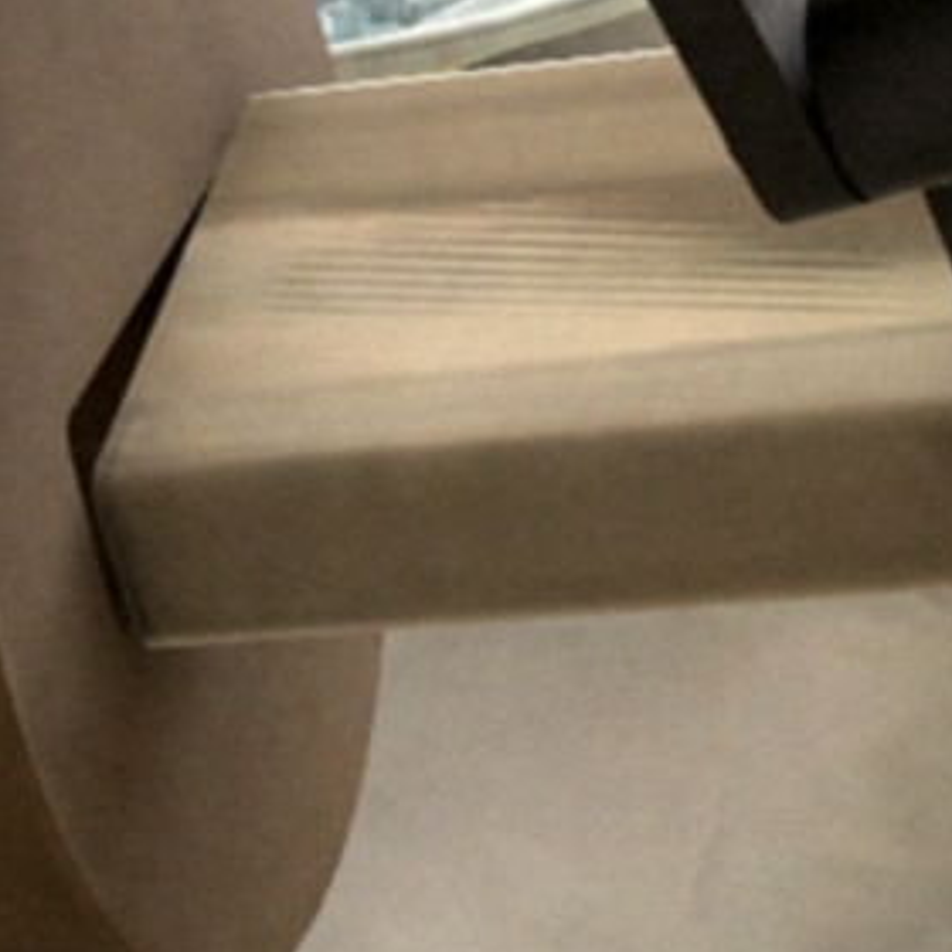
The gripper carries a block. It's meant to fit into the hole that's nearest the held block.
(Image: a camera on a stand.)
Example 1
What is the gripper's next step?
Twist the block 8 deg clockwise, as seen from its tail end. Then slide it straight in.
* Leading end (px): (198, 359)
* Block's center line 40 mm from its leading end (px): (778, 305)
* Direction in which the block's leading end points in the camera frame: [-0.94, 0.10, 0.32]
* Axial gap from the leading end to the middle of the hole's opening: 0.2 mm
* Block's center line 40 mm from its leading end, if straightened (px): (778, 306)
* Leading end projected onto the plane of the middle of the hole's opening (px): (195, 359)
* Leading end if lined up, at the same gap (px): (195, 358)
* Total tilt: 0 deg
